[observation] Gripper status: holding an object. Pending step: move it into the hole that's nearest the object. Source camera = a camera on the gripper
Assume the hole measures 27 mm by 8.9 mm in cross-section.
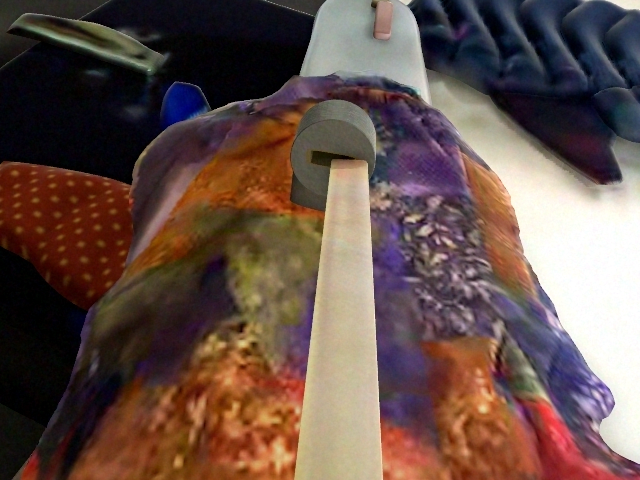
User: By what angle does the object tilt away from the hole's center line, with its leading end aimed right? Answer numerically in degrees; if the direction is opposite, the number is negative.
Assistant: -1.1
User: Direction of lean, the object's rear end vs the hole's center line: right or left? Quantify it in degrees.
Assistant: right, 1.1°
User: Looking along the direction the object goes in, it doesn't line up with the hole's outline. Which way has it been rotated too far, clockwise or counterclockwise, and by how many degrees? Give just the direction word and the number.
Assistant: counterclockwise 6.7
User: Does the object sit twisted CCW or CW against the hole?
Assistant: It sits twisted 6.7° CCW.
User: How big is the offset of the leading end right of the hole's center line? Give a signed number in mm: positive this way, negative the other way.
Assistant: 10.0
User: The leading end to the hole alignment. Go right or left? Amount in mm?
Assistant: left, 10.0 mm
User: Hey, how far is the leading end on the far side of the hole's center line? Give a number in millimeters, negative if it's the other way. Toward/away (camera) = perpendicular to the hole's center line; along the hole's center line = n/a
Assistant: -1.3
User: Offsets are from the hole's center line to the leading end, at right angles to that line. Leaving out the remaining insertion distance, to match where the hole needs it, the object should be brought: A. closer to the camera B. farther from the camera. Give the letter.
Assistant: B
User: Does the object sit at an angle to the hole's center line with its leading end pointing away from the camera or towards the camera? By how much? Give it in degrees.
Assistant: away, 6.0°
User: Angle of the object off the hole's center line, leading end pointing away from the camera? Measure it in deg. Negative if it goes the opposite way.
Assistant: 6.0
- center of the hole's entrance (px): (332, 160)
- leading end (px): (349, 161)
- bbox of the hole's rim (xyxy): [310, 150, 355, 170]
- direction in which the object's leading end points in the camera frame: [0.06, -0.46, 0.88]
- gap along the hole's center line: 1.1 mm
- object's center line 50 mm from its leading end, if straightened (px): (345, 203)
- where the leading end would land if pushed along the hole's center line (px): (349, 160)
